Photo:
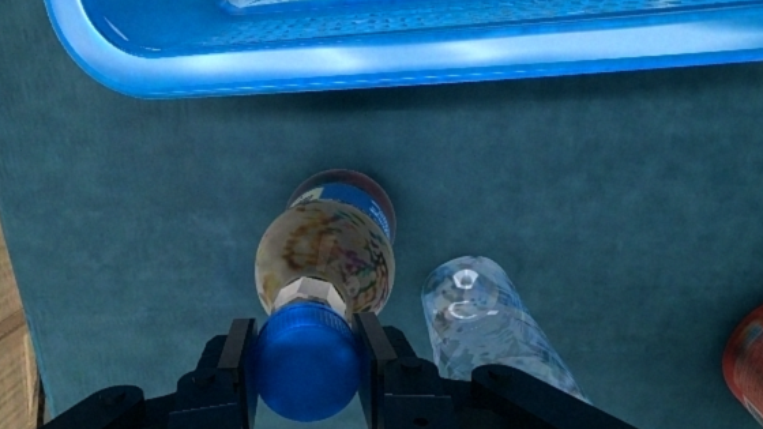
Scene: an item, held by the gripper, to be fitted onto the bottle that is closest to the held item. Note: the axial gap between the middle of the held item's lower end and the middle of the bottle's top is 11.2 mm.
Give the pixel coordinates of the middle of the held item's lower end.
[305, 349]

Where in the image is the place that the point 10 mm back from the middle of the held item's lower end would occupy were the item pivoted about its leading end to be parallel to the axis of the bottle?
[300, 366]

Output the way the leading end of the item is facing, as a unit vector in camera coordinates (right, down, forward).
[-0.06, -0.24, 0.97]

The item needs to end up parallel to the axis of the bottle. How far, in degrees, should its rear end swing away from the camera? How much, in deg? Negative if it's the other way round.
8.3

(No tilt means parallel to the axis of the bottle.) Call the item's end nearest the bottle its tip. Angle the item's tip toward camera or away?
toward

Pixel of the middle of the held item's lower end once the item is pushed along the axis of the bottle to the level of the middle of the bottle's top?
[310, 333]

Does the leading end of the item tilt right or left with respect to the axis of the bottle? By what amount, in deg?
8.6° left

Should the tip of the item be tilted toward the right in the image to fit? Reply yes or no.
yes

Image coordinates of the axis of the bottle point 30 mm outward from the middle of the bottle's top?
[287, 376]
